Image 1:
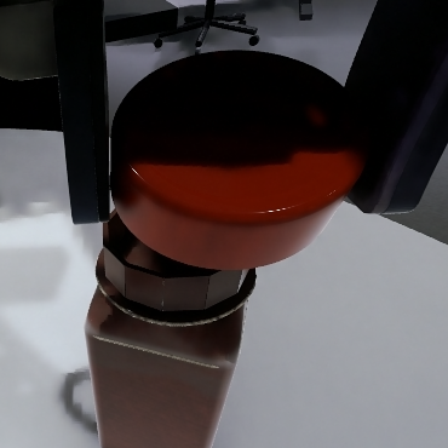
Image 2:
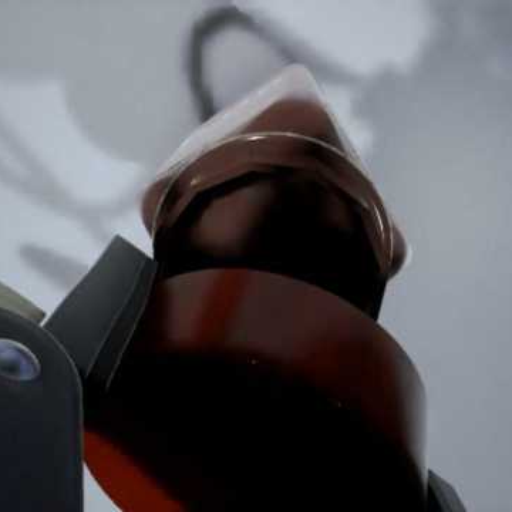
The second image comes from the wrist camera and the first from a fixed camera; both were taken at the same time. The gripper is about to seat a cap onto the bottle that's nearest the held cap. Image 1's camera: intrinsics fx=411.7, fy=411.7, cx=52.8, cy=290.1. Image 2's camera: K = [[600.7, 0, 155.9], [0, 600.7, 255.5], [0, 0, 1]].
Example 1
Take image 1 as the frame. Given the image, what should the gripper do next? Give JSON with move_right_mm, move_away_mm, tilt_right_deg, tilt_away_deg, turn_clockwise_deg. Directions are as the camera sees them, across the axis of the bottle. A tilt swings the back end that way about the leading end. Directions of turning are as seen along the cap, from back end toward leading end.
{"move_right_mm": -7.8, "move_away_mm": 6.9, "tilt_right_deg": -4, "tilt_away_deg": 16, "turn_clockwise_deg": 0}
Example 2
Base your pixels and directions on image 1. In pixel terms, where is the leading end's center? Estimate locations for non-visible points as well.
[217, 179]
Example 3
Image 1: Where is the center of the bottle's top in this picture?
[175, 227]
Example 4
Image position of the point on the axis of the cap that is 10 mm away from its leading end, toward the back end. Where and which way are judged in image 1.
[227, 141]
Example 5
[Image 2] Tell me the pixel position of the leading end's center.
[256, 396]
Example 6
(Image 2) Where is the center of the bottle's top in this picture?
[264, 278]
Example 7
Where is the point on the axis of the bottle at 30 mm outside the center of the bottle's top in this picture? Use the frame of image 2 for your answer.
[255, 379]
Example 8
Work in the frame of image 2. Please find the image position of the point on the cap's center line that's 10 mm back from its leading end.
[239, 454]
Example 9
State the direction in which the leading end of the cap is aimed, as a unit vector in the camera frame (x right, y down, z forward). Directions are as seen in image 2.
[0.34, -0.54, 0.77]
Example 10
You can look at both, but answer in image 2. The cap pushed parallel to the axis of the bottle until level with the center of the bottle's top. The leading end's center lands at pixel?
[261, 335]
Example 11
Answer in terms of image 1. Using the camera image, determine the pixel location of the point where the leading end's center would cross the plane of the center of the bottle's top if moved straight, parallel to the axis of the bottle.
[206, 246]
